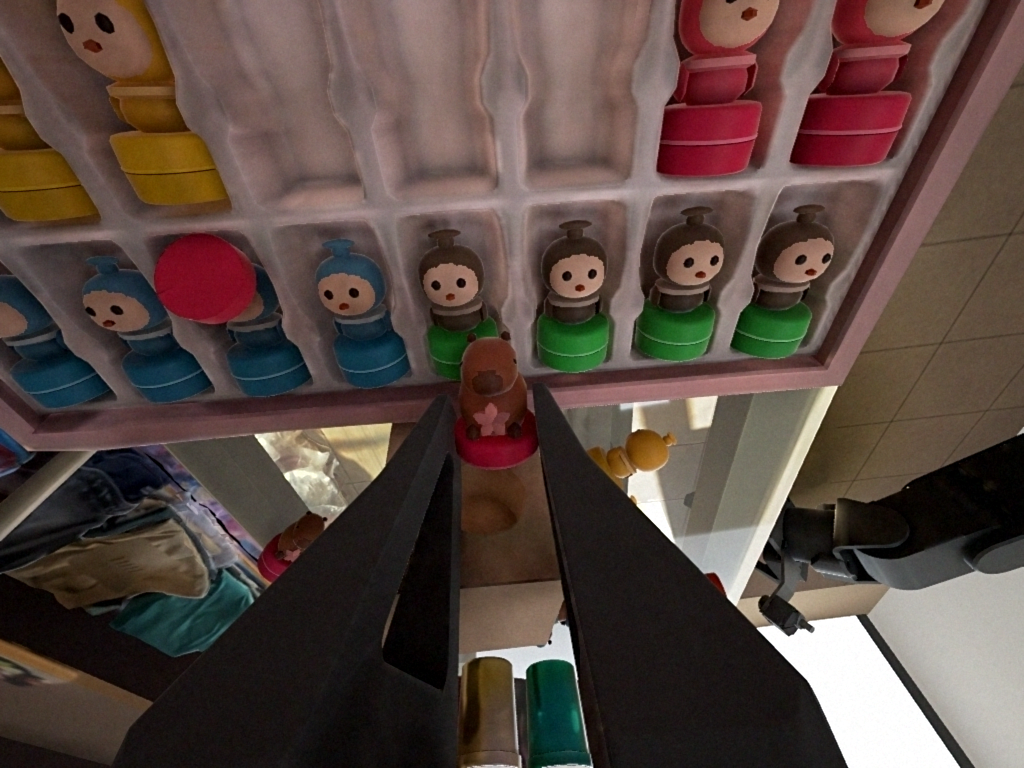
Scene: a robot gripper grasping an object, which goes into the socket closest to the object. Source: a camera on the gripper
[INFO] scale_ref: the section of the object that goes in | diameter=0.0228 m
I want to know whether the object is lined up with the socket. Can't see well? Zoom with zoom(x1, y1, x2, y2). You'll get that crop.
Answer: zoom(350, 320, 640, 610)
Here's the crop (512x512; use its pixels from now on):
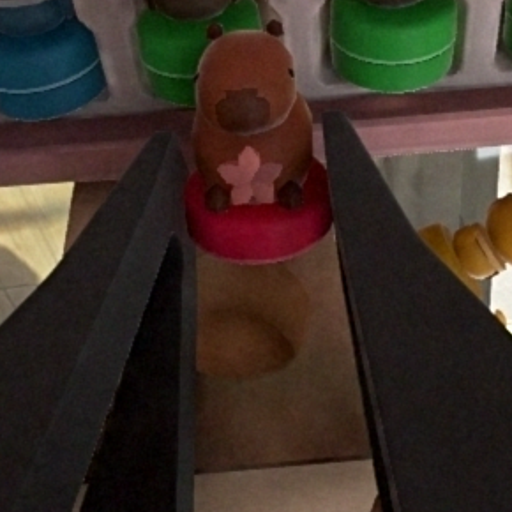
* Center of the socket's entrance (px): (235, 309)
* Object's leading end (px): (260, 214)
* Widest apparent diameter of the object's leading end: 149 px
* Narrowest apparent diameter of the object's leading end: 92 px
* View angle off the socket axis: 37°
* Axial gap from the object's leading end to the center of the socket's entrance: 23.0 mm
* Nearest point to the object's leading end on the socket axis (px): (243, 214)
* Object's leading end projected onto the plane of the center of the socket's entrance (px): (250, 308)
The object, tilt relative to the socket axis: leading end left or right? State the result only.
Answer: Right
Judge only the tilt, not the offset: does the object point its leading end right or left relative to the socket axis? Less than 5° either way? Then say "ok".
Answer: Right
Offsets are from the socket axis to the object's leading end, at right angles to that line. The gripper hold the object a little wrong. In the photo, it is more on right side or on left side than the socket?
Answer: Right side
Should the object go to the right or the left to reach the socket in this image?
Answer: The left
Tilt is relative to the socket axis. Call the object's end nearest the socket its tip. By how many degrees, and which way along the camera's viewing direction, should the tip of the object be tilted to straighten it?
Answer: 7° away from the camera
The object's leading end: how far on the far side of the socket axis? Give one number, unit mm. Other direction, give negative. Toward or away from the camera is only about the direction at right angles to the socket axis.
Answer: 0.3
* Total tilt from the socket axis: 11°
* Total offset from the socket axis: 2.5 mm
